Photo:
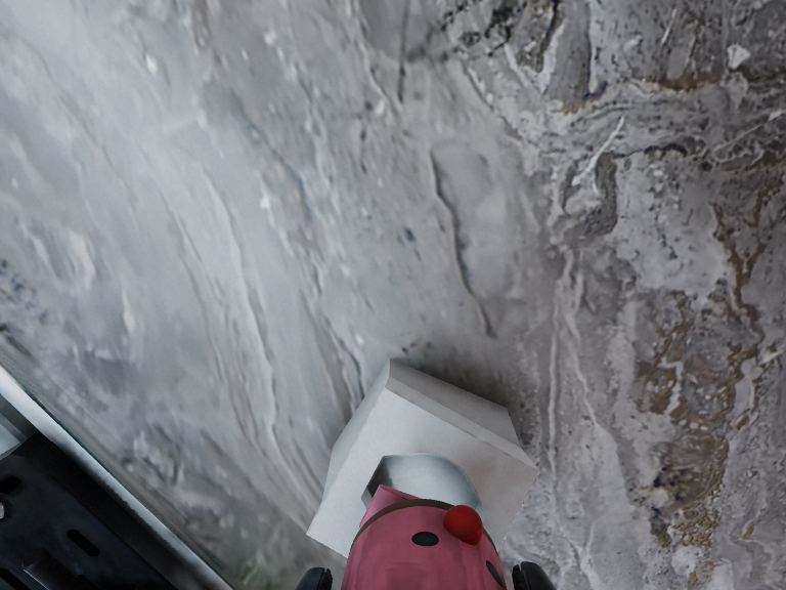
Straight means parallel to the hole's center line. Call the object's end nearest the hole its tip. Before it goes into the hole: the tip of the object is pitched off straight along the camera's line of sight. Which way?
Toward the lens
